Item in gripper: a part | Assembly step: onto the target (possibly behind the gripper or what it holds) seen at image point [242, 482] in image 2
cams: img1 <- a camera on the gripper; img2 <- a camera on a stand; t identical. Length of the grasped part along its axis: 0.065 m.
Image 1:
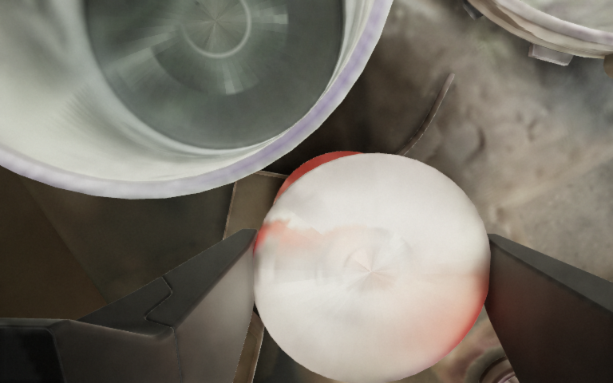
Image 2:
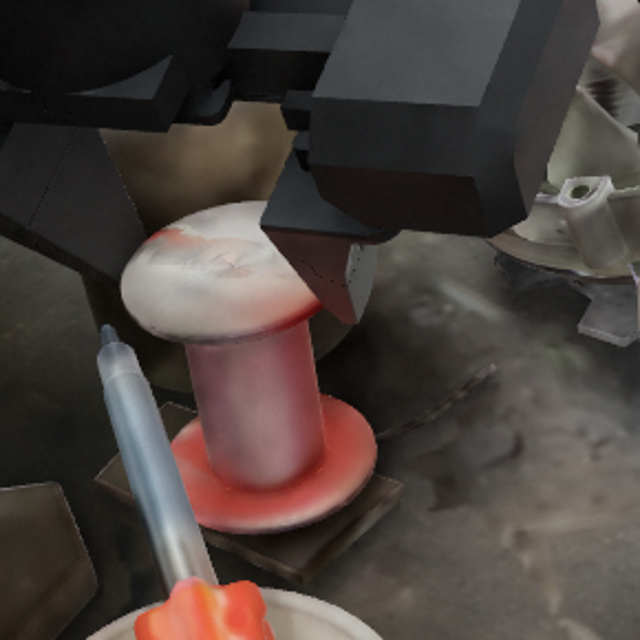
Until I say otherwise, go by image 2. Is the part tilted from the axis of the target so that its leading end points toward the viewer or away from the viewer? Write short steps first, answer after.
If it were straight, the part would be seen about 44° from end-on
It's seen about 49° from end-on
Its rear end leans 49 - 44 = 5° away from the viewer, so its leading end points toward the viewer
So: Toward
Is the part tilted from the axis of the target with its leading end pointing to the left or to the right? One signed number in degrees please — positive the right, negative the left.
-1
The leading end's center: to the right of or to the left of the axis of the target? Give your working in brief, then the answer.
Leading end at (269, 463), target at (242, 482)
Gap along the axis ≈ 5.4 mm
Pushed straight on, it lands at (272, 477)
Its miss has a component of 29.8 px to the right
Scale that way ≈ 3.77 px/mm
Offset = 29.8 / 3.77 = 7.9 mm
So: Right
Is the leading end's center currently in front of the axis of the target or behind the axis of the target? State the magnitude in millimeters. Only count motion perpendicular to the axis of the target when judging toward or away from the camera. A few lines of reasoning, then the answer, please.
Image 2: leading end at (269, 463), target at (242, 482)
Image 1: leading end at (343, 223), target at (323, 228)
Let g be the gap along the axis, d the offset away from image 2's camera, and s the offset to the right in image 2
s ≈ 7.9 mm
In image 2 it looks 3.2 mm out along the axis: 0.7 g + 0.72 d - 0.01 s = 3.2
In image 1 it looks -0.1 mm out along the axis: 0.27 g - 0.92 d - 0.29 s = -0.1
Solving: g = 5.5 mm, d = -0.8 mm
So: In front, 0.8 mm
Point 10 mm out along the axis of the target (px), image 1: (325, 235)
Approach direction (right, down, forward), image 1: [-0.03, -0.18, 0.98]
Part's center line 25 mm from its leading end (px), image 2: (254, 392)
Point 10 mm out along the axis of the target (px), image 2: (236, 456)
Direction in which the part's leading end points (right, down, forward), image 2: [0.24, 0.74, 0.63]
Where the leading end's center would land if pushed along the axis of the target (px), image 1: (341, 219)
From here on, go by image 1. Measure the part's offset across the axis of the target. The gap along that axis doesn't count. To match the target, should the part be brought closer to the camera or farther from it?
Farther
